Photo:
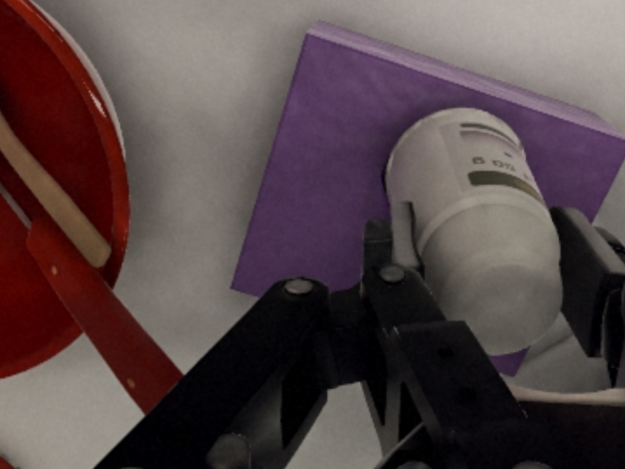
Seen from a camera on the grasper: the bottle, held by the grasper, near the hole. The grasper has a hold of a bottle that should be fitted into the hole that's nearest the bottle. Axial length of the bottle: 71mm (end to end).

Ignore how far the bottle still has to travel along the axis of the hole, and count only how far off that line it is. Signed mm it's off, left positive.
-3.1 mm
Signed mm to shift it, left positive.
3.1 mm
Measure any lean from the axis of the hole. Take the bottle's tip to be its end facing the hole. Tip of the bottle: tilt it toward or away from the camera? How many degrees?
Away, 4°
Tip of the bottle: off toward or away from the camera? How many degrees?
Toward, 4°
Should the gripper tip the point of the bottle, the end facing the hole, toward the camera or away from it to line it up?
Away from it
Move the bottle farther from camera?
Yes
